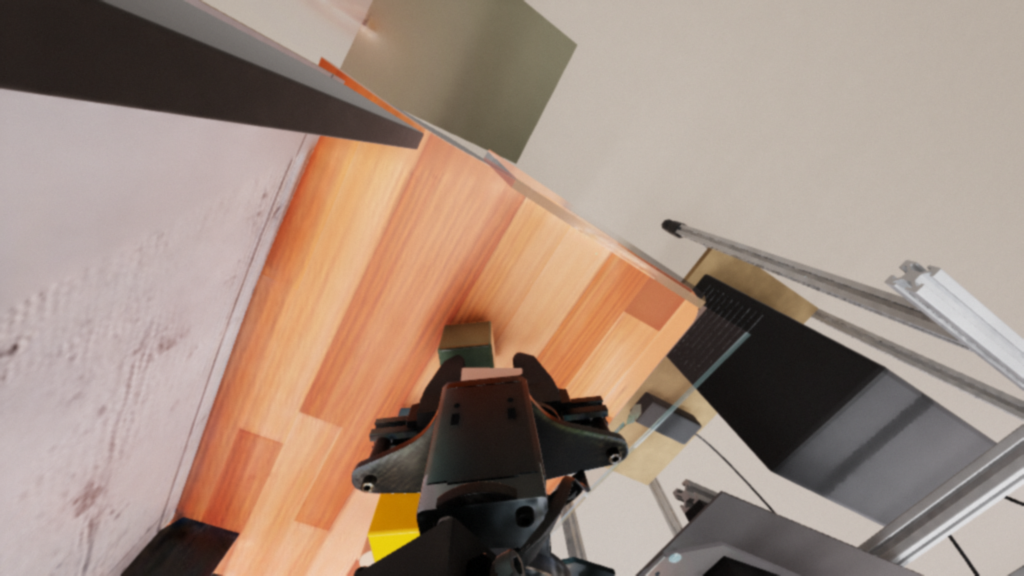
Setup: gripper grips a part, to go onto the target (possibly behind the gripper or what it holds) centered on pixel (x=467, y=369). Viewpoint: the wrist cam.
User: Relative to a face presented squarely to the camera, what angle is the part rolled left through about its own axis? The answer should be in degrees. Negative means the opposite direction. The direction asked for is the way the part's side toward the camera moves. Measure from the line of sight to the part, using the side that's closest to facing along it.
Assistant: -3.3
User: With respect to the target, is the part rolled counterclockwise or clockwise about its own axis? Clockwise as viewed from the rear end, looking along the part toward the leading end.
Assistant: Clockwise
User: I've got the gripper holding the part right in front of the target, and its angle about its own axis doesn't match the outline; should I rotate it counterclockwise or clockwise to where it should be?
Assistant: Rotate it 7.5° counterclockwise.
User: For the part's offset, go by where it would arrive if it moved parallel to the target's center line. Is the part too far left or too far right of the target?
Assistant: right
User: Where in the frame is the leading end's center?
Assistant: [491, 391]
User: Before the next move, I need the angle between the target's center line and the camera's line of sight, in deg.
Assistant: 34.9°
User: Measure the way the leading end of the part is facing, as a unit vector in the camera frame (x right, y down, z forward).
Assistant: [-0.07, -0.37, 0.93]
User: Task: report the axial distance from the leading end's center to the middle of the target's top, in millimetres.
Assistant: 19.6 mm
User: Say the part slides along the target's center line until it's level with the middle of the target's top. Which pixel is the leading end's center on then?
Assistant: [490, 368]
